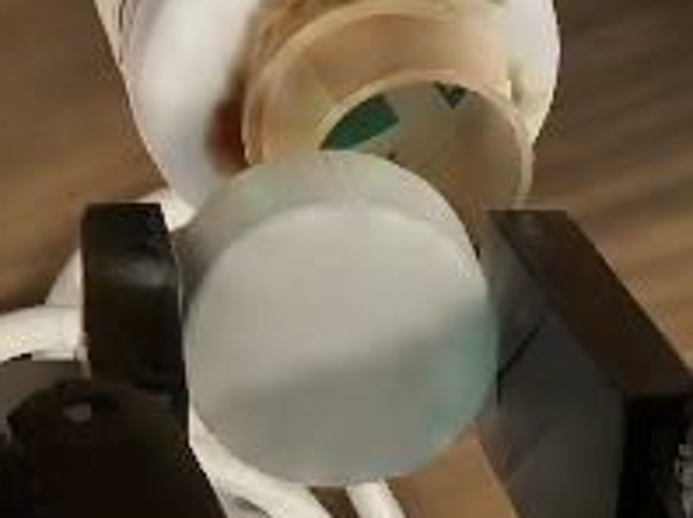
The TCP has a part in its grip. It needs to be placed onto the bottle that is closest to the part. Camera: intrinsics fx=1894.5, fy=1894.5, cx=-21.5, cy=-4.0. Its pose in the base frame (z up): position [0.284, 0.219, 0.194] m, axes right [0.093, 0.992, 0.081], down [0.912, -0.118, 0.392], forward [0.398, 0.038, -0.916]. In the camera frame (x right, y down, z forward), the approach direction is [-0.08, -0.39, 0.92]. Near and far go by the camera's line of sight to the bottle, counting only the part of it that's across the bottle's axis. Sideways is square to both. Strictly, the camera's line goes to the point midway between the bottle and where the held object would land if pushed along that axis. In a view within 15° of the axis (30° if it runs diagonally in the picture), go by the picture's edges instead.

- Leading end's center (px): [319, 290]
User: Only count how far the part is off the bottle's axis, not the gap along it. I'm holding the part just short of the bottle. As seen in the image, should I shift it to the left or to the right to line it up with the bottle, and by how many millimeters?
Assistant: To the right, 11.9 mm
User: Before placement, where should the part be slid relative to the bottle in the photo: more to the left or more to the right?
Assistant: It should be slid more to the right.
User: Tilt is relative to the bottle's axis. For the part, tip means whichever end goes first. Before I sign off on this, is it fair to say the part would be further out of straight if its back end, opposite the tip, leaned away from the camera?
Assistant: No
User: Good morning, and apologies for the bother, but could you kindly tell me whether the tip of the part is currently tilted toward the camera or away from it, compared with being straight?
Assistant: Away
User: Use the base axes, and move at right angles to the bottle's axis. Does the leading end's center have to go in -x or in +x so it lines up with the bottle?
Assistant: -x
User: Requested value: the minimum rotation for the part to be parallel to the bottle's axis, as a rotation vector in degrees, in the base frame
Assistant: [-6, 6, 0]
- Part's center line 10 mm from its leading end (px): [337, 344]
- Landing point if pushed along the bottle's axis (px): [311, 271]
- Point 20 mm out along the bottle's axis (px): [490, 302]
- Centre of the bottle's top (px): [415, 180]
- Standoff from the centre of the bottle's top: 3.2 mm
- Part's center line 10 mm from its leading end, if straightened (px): [349, 355]
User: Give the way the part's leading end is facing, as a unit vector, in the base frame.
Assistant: [0.11, 0.10, -0.99]
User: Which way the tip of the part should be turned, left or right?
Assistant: It should be turned to the left.
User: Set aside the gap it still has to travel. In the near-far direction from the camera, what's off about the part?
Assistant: It's too far from the camera.
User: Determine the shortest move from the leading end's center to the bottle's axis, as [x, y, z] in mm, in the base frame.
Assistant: [-8.1, 9.5, 0.0]
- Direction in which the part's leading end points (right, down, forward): [0.03, -0.30, 0.95]
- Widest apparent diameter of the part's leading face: 312 px
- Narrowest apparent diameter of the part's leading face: 277 px
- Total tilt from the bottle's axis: 8 deg
